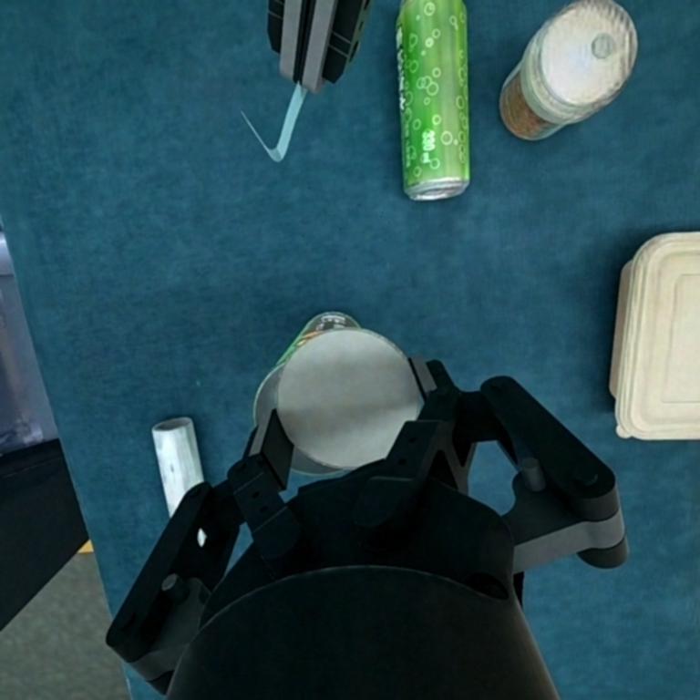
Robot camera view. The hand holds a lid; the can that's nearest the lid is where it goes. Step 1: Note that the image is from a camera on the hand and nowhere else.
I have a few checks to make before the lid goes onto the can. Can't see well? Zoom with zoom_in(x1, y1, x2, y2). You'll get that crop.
zoom_in(200, 250, 500, 550)
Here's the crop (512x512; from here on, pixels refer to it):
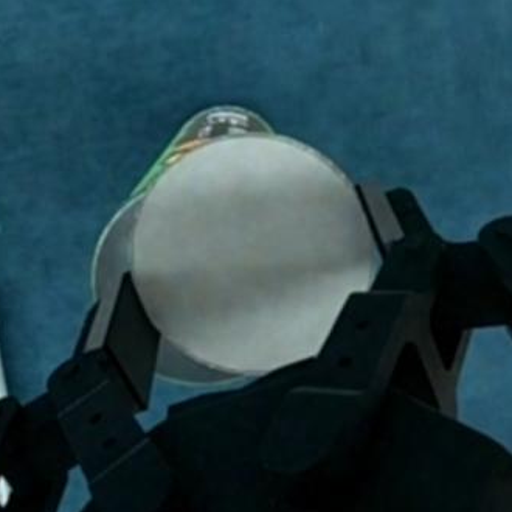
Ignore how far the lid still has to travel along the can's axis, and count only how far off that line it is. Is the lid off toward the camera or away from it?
toward
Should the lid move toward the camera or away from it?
away
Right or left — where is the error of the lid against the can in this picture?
Right
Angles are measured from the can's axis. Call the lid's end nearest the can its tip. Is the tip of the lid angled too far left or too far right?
Too far right
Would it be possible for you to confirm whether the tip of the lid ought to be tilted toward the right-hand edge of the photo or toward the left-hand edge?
It ought to be tilted toward the left-hand edge.
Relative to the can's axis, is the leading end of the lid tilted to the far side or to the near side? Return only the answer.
far side
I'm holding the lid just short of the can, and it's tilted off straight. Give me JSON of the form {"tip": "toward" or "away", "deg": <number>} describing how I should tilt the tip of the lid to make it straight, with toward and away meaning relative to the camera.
{"tip": "toward", "deg": 2}
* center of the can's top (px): (200, 284)
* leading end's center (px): (252, 251)
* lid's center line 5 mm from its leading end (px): (250, 256)
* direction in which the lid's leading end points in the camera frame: [0.08, -0.14, 0.99]
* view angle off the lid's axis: 16 degrees
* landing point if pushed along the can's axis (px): (252, 245)
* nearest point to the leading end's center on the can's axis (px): (199, 292)
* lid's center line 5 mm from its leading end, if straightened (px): (252, 257)
